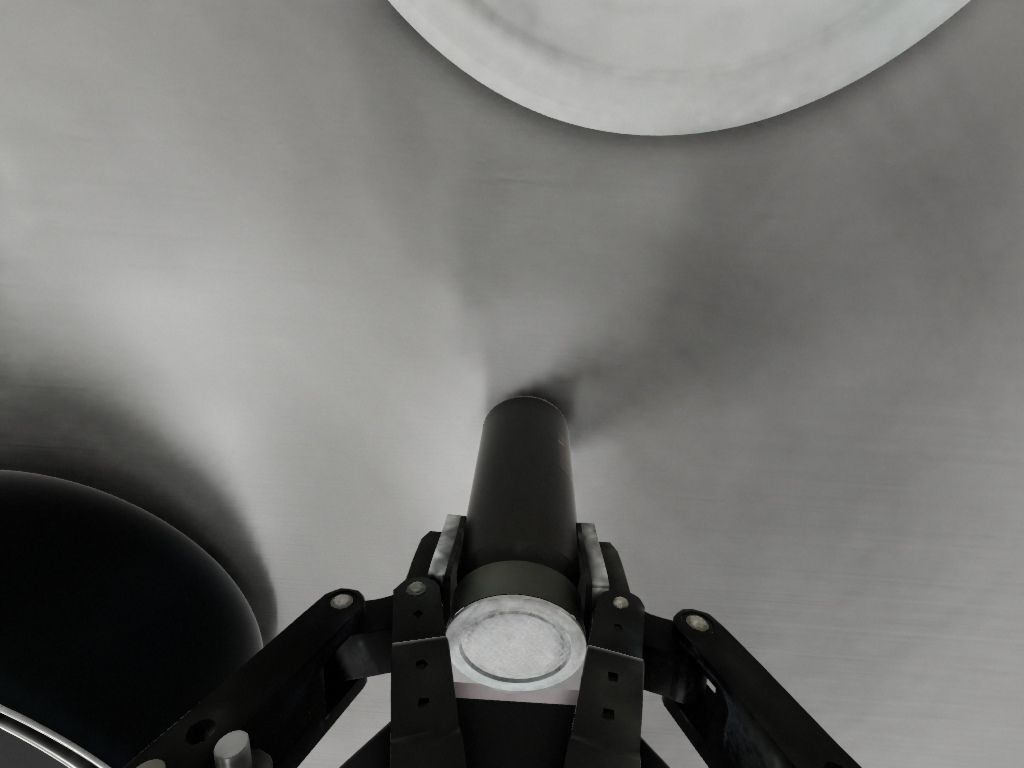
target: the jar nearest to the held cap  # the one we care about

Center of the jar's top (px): [518, 588]
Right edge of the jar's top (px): [584, 592]
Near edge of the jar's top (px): [520, 540]
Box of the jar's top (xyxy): [453, 540, 583, 631]
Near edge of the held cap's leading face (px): [518, 560]
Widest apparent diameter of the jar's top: 130 px
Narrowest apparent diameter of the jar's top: 91 px
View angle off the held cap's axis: 51.1 degrees
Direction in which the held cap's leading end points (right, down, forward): [0.05, -0.45, 0.89]
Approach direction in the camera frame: [0.05, -0.46, 0.89]
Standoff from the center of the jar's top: 4.5 mm
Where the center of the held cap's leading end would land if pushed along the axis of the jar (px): [517, 596]

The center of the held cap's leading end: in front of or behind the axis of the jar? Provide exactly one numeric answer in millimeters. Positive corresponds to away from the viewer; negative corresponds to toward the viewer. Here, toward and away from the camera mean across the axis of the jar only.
+3.5

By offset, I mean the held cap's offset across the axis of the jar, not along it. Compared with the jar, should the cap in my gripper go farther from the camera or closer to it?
It should go closer to the camera.

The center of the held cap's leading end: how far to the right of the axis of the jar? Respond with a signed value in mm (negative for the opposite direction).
-0.3
